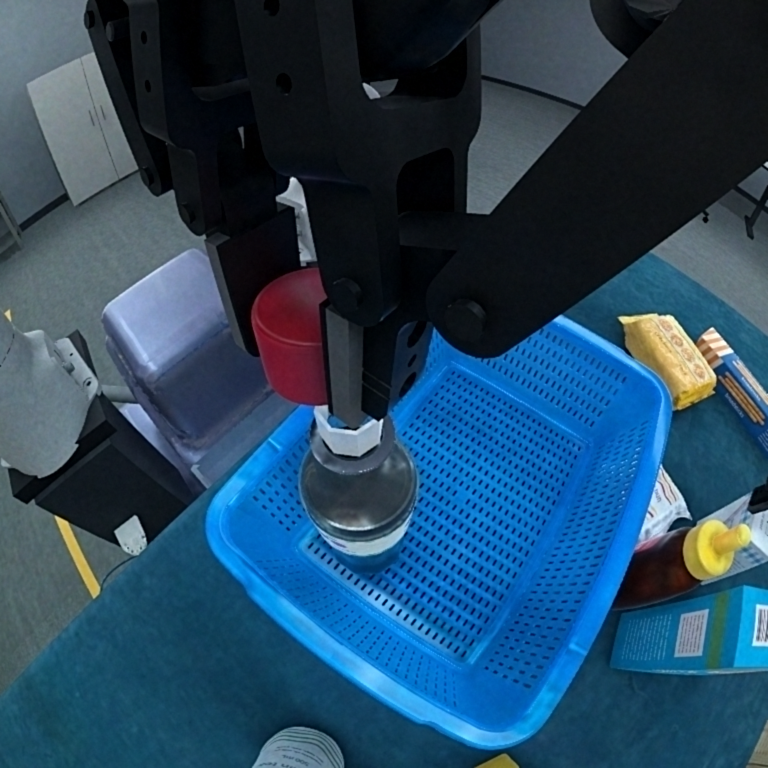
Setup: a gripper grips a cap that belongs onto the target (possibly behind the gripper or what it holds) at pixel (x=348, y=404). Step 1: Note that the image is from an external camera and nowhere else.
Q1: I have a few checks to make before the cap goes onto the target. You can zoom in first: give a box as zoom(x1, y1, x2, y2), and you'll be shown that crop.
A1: zoom(200, 230, 510, 540)
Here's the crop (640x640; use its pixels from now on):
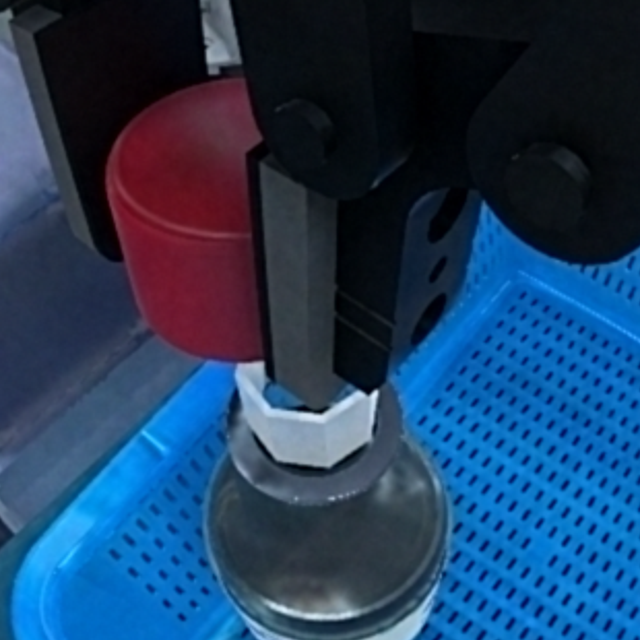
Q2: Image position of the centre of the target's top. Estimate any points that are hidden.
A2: [306, 359]
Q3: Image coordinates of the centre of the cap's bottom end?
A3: [246, 270]
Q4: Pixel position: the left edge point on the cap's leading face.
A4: [134, 285]
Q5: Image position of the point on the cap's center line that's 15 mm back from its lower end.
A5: [236, 184]
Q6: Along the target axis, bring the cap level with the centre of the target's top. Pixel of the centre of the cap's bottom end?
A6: [270, 391]
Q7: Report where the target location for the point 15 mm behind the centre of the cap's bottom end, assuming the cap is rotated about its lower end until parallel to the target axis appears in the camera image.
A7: [230, 190]
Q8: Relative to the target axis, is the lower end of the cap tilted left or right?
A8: left
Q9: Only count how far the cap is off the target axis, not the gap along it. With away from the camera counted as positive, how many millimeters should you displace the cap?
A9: 4.9 mm
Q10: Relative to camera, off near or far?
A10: Near
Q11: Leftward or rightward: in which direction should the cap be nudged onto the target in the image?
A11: Rightward
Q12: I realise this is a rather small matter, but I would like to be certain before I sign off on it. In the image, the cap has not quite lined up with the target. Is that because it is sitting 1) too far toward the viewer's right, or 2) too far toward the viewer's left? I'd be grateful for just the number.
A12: 2
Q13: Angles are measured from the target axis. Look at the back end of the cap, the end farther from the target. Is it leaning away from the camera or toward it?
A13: Away
